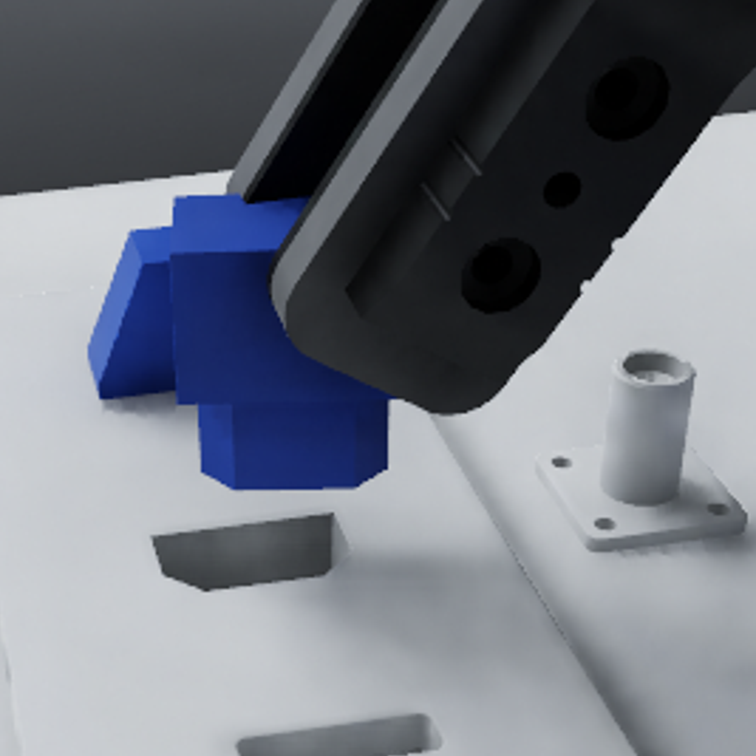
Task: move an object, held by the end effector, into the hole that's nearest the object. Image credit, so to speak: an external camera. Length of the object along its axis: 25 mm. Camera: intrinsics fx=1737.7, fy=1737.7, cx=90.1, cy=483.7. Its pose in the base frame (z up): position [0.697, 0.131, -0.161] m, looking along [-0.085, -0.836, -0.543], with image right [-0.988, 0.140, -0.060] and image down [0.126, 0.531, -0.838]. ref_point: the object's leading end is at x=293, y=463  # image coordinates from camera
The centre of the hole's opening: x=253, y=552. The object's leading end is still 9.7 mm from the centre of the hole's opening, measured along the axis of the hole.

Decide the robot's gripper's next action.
Shift the object 3.9 mm left and 1.1 mm to the near side. Then guide it straight in.
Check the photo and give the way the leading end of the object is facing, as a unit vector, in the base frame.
[-0.01, 0.00, -1.00]
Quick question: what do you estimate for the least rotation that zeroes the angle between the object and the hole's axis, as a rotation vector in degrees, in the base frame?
[0, -1, 0]
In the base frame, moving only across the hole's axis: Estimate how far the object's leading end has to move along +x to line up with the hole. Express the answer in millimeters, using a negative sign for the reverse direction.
+4.0
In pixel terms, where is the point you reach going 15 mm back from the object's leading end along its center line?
x=291, y=324
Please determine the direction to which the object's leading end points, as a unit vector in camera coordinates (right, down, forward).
[0.07, 0.84, 0.54]
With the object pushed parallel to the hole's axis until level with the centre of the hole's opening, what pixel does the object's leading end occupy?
x=293, y=546
